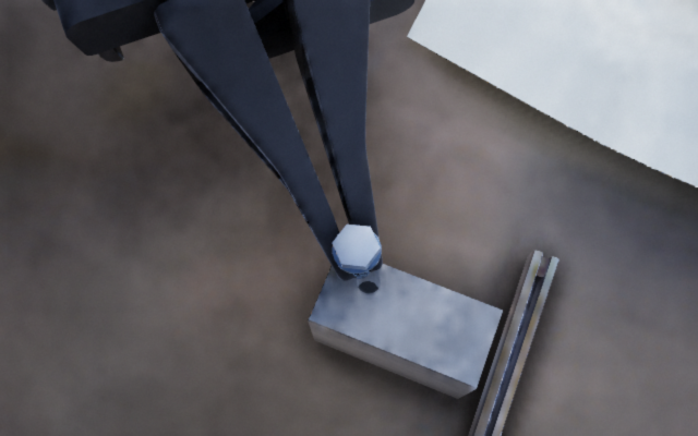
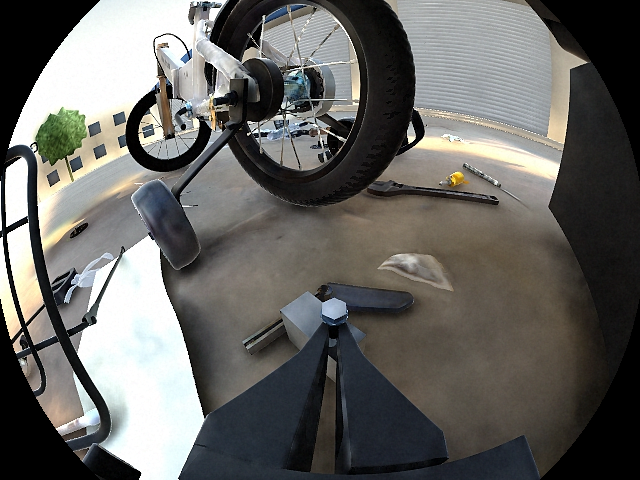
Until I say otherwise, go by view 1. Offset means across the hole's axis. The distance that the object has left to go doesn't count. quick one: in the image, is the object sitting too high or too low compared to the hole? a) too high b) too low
a
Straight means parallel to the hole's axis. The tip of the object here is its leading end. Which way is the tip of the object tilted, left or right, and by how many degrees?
Right, 3 degrees
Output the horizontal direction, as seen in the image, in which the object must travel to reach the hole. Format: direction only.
right
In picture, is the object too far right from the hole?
No
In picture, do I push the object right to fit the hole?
Yes
